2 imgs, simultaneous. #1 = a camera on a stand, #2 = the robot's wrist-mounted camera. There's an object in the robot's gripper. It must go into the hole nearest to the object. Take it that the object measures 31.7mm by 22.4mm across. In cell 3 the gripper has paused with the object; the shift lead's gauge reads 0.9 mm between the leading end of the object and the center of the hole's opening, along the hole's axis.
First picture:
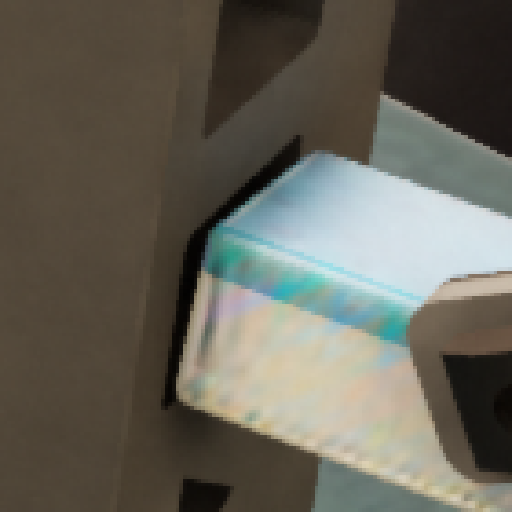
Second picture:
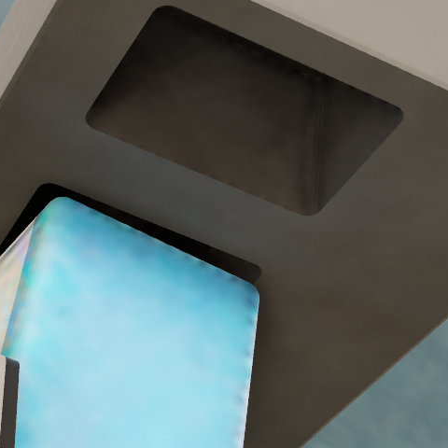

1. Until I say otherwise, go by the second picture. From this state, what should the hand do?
Roll the object 5.4° counterclockwise, as seen from its rear end. Then push it straight in.
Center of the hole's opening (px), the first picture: (232, 270)
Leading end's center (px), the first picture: (240, 270)
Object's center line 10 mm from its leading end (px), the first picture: (320, 300)
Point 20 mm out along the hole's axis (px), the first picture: (392, 325)
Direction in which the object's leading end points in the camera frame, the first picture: [-0.88, -0.32, 0.35]
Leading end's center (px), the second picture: (123, 275)
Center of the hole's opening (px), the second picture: (122, 270)
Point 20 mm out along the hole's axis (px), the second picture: (98, 396)
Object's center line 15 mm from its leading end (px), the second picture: (104, 370)
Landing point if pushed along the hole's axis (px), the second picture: (124, 270)
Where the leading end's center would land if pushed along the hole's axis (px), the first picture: (233, 268)

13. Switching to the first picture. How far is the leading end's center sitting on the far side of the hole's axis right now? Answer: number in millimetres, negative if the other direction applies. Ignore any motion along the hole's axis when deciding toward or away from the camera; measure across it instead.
0.0

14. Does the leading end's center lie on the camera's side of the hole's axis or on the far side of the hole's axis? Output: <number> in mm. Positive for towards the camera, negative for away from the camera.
0.0
